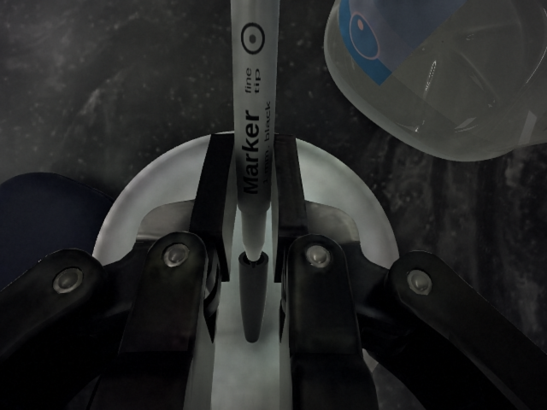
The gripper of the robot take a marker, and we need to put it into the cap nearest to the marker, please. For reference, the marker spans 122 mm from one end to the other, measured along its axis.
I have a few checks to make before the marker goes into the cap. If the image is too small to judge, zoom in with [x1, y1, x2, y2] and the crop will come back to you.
[170, 200, 320, 350]
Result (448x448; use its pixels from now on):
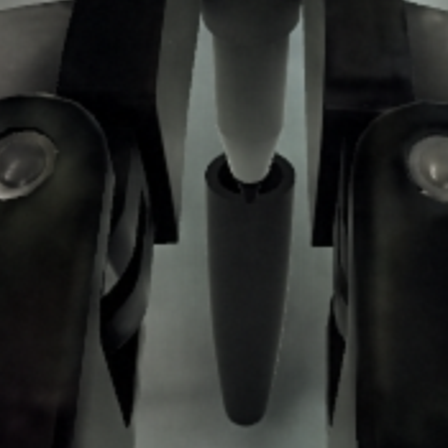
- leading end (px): (249, 201)
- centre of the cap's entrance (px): (250, 174)
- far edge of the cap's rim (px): (250, 155)
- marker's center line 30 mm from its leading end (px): (250, 43)
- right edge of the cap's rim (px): (283, 175)
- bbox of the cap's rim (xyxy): [217, 155, 283, 195]
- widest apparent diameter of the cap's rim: 66 px
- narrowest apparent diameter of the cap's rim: 40 px
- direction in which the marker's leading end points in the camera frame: [-0.04, 0.72, 0.69]
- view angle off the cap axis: 53 degrees
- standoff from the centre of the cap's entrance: 3.0 mm
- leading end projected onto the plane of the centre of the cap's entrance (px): (249, 218)
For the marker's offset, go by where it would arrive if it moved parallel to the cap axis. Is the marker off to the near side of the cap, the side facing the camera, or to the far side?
near
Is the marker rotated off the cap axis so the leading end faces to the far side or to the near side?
far side
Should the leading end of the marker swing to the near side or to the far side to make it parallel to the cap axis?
near side
